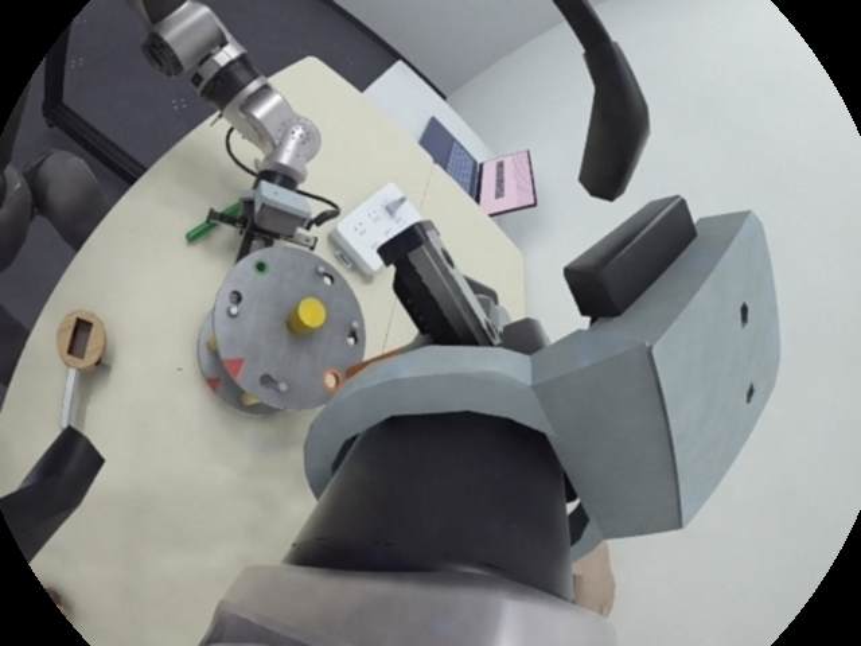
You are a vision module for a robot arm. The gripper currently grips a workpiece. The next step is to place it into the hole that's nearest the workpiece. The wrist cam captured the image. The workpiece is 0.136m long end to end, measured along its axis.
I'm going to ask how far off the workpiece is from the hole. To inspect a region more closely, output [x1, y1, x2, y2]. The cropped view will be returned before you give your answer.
[260, 290, 400, 430]
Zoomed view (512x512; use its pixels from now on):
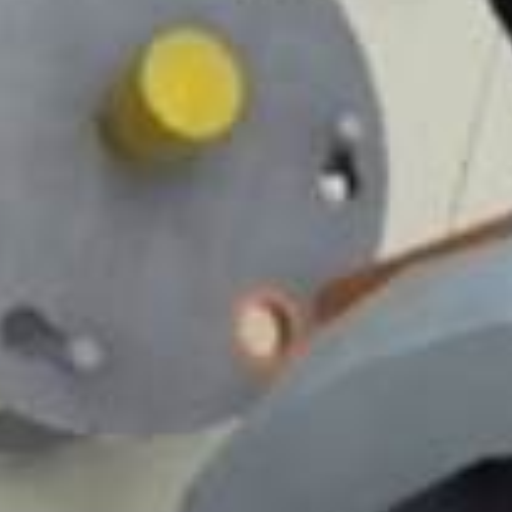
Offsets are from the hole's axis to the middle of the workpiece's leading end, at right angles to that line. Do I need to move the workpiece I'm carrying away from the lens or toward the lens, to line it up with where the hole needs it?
I need to move it toward the lens.
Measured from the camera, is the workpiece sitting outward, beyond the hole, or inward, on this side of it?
Outward
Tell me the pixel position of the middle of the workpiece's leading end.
[329, 310]
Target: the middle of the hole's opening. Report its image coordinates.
[266, 328]
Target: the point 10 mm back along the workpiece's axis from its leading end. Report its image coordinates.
[355, 302]
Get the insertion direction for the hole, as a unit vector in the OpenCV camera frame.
[-0.71, 0.28, 0.64]
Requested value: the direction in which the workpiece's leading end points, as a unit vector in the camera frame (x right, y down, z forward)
[-0.71, 0.30, 0.64]
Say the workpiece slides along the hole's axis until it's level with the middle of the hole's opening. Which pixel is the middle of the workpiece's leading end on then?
[282, 324]
